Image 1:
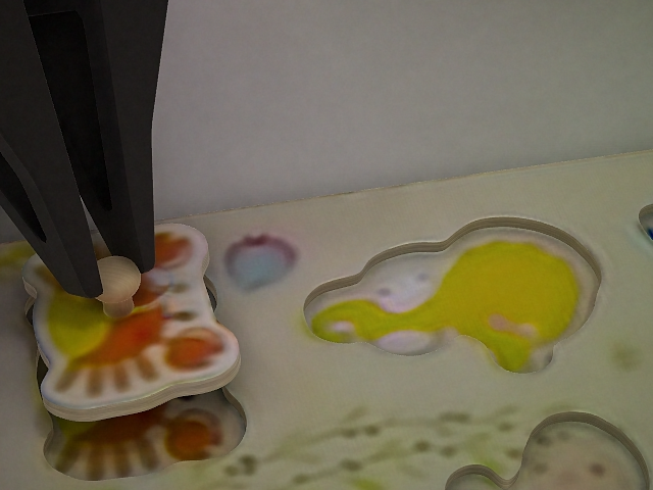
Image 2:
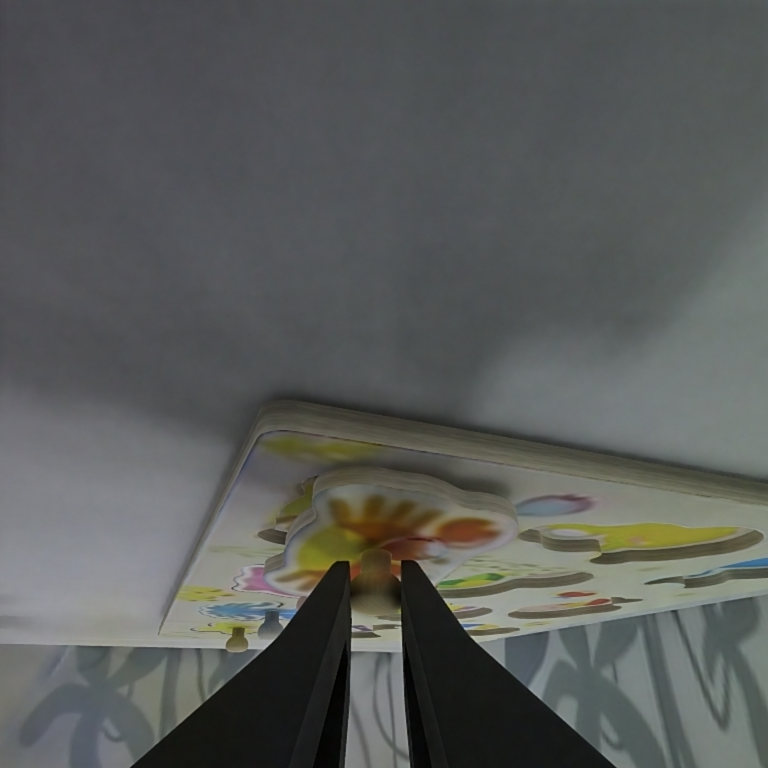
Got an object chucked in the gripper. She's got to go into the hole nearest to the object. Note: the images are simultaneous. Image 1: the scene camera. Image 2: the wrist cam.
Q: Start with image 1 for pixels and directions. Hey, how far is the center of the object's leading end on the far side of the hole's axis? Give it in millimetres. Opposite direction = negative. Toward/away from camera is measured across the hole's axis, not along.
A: 7
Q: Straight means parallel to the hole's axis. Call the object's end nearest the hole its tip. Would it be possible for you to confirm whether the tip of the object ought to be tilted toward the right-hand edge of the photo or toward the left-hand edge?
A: It ought to be tilted toward the left-hand edge.
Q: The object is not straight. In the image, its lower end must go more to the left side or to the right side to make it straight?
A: left
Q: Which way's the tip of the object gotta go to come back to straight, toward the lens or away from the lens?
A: Away
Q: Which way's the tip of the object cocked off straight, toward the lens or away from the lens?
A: Toward
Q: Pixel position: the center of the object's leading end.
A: (129, 321)
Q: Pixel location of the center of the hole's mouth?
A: (134, 365)
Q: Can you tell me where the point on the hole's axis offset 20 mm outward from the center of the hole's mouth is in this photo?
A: (131, 307)
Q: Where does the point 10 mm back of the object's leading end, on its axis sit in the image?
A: (123, 287)
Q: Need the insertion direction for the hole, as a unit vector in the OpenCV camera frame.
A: [-0.05, 0.68, 0.74]
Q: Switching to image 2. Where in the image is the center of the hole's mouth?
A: (368, 521)
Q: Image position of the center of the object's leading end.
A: (382, 542)
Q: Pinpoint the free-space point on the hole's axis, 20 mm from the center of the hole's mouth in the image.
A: (368, 611)
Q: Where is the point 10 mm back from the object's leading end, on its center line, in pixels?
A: (381, 587)
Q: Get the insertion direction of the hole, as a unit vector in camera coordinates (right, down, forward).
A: [-0.01, -0.86, 0.51]
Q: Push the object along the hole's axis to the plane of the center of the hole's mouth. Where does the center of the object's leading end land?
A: (381, 513)
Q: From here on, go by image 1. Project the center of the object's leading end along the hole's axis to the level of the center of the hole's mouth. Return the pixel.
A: (130, 340)
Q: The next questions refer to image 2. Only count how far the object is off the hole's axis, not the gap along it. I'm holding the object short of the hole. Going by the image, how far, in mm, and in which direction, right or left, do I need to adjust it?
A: 3 mm, left
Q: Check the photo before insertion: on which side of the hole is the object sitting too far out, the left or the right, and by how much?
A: The right, 3 mm
